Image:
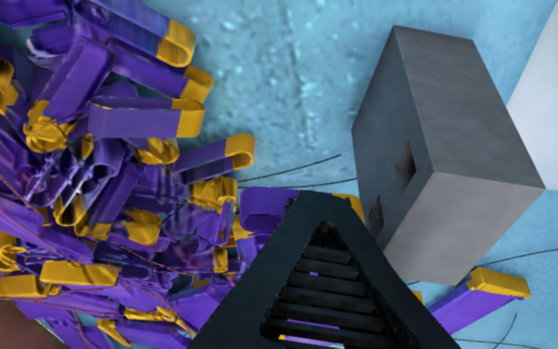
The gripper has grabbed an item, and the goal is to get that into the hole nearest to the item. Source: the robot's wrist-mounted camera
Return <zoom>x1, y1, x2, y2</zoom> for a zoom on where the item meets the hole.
<zoom>230, 130, 410, 310</zoom>
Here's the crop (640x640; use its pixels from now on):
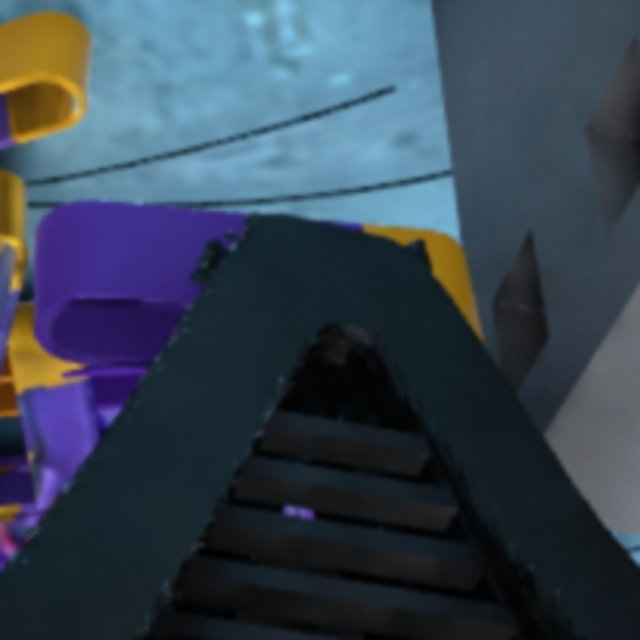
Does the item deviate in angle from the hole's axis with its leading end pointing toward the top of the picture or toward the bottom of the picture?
up
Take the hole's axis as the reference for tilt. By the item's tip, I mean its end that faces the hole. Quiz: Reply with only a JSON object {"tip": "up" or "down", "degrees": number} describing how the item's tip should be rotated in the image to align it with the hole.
{"tip": "down", "degrees": 3}
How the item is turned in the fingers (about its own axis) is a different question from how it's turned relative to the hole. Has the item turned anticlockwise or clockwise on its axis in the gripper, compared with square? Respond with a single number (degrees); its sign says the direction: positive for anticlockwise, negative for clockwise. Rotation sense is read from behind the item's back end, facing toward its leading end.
0
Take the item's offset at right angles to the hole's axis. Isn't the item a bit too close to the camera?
No
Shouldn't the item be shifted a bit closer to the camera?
Yes
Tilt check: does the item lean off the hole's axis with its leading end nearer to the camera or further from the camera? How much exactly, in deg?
further, 3 degrees
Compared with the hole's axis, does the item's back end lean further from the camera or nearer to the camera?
nearer
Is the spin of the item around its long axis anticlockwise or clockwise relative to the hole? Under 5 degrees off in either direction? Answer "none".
none
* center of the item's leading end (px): (472, 313)
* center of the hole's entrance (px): (518, 319)
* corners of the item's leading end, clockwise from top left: (473, 242), (495, 338), (470, 384), (450, 289)
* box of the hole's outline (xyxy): [491, 228, 549, 410]
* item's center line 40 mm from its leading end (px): (36, 276)
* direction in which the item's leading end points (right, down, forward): [0.98, 0.09, 0.17]
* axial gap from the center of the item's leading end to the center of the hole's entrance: 3.4 mm
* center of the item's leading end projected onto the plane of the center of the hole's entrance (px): (507, 317)
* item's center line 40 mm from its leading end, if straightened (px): (37, 252)
